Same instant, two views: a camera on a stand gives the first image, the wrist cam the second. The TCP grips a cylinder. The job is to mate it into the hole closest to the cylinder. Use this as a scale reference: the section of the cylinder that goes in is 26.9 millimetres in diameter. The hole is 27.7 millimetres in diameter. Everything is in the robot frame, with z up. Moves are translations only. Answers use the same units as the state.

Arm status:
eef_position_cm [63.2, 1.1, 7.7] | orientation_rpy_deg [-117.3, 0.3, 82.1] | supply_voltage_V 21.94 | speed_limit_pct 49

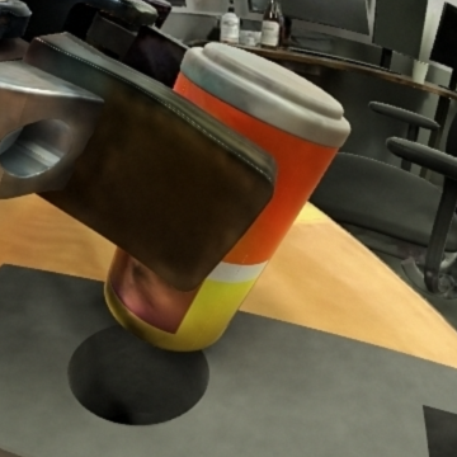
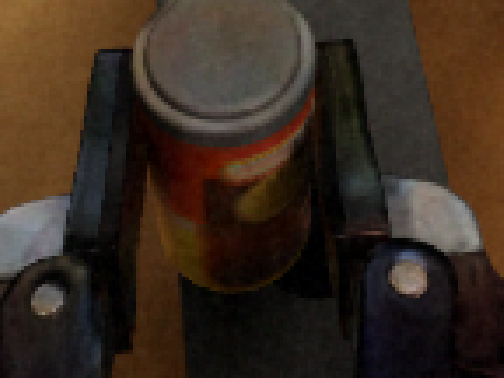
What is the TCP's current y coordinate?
1.1 cm
